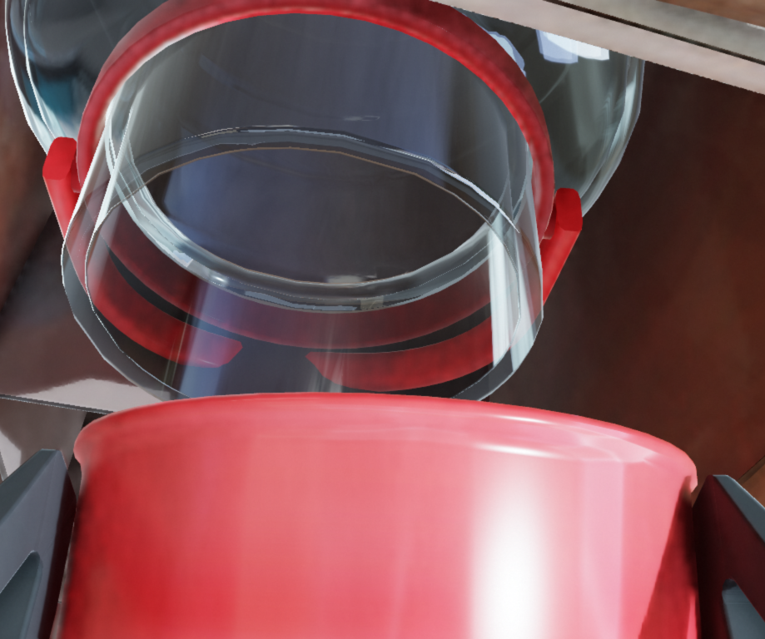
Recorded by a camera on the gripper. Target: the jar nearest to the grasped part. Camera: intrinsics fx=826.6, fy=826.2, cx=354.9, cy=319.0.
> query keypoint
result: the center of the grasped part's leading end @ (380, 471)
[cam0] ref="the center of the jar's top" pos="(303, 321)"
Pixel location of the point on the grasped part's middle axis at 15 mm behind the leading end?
(377, 553)

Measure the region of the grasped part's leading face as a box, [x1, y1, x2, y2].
[75, 391, 695, 512]

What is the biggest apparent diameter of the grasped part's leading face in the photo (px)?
620

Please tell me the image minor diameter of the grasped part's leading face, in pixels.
117

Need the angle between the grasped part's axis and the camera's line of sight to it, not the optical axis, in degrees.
80

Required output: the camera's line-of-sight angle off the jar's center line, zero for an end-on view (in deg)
52

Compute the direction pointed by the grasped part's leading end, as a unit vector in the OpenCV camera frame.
[0.05, -0.94, 0.35]

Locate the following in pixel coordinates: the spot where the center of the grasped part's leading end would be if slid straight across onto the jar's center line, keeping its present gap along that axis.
(288, 456)

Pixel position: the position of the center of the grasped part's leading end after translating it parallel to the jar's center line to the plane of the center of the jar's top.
(385, 336)

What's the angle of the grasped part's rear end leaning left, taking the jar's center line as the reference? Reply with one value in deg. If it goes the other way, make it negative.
0

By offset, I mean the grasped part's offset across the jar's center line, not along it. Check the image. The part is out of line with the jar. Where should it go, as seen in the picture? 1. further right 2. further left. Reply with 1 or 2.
2

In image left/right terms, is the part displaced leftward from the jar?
No

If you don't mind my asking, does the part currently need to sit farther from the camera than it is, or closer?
closer

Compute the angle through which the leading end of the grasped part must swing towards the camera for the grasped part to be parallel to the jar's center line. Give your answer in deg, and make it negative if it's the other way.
-18

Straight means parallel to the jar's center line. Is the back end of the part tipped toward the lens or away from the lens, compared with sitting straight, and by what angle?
Away from the lens, 18°

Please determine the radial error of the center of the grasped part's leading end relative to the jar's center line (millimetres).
18
